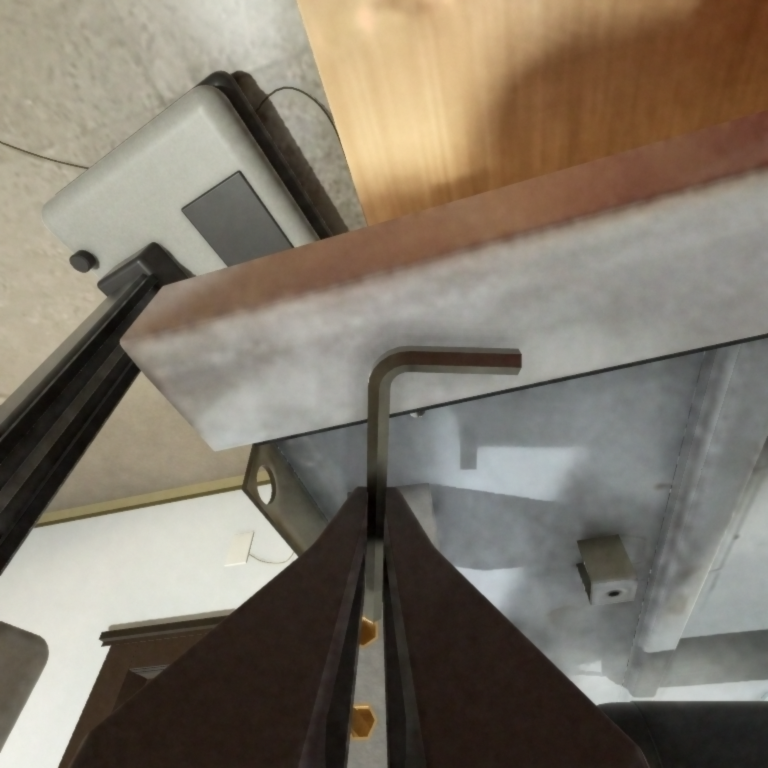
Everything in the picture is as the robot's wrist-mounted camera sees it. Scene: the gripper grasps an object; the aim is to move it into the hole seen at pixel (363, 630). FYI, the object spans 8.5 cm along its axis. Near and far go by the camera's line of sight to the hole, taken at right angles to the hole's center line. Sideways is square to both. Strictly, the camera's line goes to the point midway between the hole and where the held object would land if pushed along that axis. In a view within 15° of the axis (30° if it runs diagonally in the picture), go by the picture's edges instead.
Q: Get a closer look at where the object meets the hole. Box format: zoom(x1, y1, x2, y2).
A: zoom(290, 500, 500, 710)
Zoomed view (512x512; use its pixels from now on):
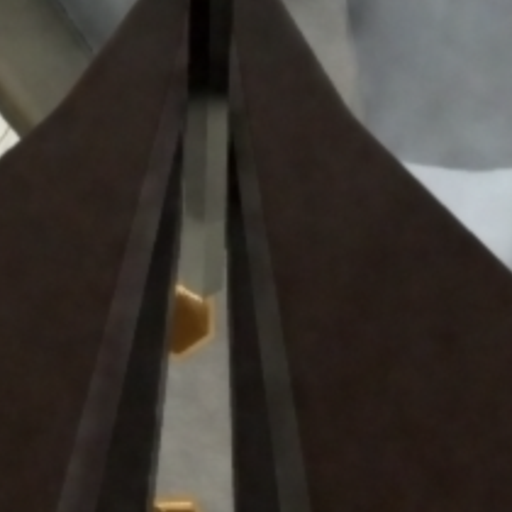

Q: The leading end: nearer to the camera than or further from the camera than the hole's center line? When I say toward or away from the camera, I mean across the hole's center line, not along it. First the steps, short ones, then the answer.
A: Leading end at [203, 278], hole at [178, 319]
Gap along the axis ≈ 22.0 mm
Pushed straight in, it lands at [235, 348]
Its miss has a component of 56.2 px nearer to the camera
Scale that way ≈ 7.65 px/mm
Offset = 56.2 / 7.65 = 7.3 mm
=> Nearer

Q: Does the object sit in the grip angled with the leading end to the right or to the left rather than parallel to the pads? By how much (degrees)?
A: Left, 1°

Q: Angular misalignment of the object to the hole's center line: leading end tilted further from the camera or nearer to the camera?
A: Nearer

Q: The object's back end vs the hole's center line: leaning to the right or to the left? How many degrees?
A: Right, 16°

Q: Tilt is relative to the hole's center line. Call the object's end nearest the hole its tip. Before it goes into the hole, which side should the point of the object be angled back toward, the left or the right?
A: It should be angled back toward the right.

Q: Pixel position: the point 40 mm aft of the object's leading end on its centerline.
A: [215, 29]

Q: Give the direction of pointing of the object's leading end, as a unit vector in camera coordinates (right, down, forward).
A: [-0.04, 0.88, 0.47]

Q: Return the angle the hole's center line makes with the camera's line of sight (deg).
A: 24°
